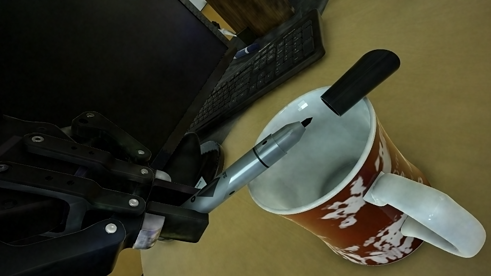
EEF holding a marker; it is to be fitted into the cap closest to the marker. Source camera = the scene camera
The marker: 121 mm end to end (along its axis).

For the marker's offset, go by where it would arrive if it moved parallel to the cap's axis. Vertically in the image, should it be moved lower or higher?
Lower

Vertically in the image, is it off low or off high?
High

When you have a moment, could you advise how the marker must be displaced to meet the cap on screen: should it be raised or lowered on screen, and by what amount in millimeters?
Lowered, 2 mm

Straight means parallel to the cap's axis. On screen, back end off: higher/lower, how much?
Higher, 5°
